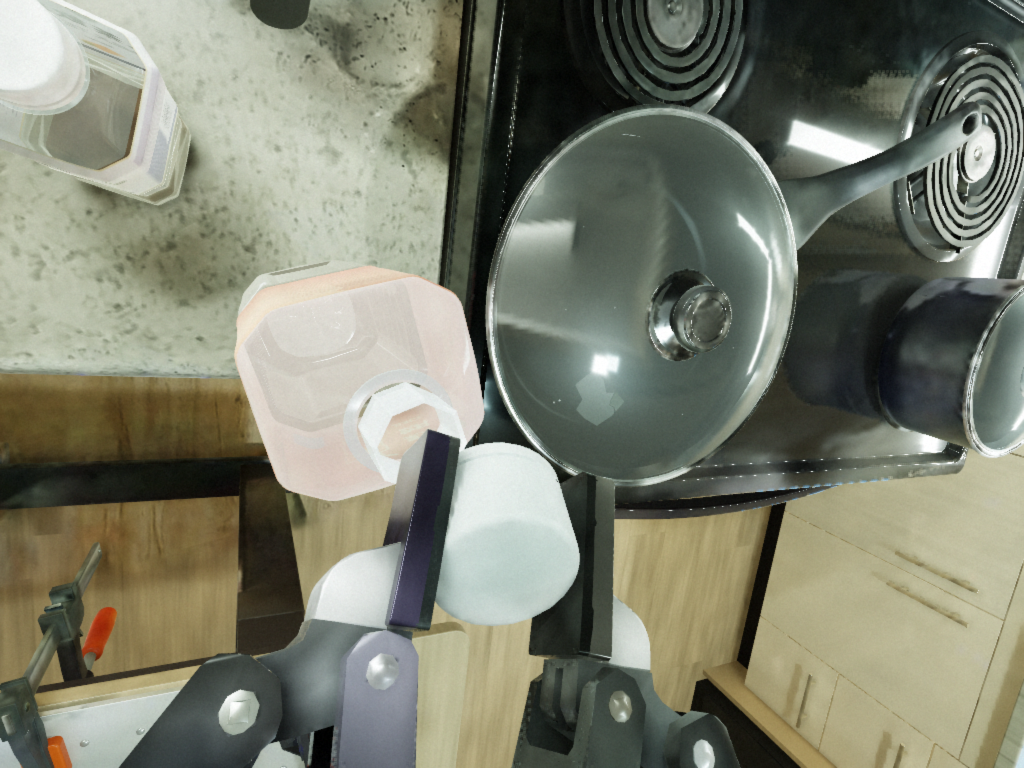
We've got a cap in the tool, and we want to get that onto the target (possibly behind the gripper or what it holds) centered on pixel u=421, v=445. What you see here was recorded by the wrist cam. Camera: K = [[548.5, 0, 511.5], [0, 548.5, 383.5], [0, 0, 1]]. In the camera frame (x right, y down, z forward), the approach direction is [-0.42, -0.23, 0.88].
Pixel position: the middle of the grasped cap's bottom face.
[491, 498]

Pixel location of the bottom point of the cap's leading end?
[490, 550]

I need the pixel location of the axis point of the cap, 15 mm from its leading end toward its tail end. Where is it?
[500, 545]

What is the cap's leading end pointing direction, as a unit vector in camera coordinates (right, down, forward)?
[-0.15, -0.46, 0.87]

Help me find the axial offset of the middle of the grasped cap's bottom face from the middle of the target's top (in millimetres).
30.8

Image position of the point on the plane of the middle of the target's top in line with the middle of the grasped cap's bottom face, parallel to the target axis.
[449, 453]

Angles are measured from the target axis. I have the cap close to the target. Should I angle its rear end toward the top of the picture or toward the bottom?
Top

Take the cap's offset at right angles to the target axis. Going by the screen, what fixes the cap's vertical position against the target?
Bring it higher

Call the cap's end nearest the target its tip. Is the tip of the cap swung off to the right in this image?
Yes.

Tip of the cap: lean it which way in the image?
Left

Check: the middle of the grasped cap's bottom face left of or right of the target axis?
right

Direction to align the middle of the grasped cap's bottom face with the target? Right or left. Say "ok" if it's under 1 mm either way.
left

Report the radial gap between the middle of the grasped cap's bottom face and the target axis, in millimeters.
8.5
